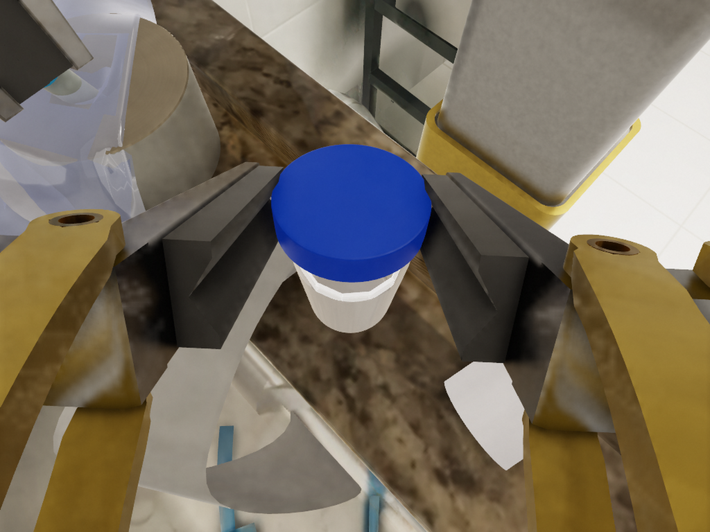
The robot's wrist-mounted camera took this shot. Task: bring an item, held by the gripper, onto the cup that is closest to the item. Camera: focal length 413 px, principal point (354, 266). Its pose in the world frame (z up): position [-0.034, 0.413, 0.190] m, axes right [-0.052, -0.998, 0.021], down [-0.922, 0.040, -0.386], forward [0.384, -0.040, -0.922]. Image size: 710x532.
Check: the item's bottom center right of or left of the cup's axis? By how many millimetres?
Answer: 0.5 mm left
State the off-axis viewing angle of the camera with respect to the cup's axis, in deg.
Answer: 25
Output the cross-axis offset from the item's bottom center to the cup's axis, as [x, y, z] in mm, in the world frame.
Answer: [3.3, -0.8, 0.0]
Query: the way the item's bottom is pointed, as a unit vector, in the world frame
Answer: [-0.21, 0.03, -0.98]
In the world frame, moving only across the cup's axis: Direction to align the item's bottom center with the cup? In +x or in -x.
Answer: +x
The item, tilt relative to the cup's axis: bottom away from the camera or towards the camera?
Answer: Towards
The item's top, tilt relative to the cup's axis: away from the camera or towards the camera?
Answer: Away
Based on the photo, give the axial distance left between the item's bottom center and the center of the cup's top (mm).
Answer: 26.1
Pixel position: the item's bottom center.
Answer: (350, 219)
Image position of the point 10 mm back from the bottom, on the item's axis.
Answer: (351, 195)
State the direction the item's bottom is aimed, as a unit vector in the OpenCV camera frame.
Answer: [-0.04, 0.57, 0.82]
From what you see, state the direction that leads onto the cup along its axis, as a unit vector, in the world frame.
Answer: [0.00, 0.00, -1.00]
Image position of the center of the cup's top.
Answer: (351, 246)
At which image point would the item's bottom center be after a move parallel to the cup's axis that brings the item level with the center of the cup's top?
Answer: (350, 254)
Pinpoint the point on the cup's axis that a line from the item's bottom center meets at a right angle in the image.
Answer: (352, 209)
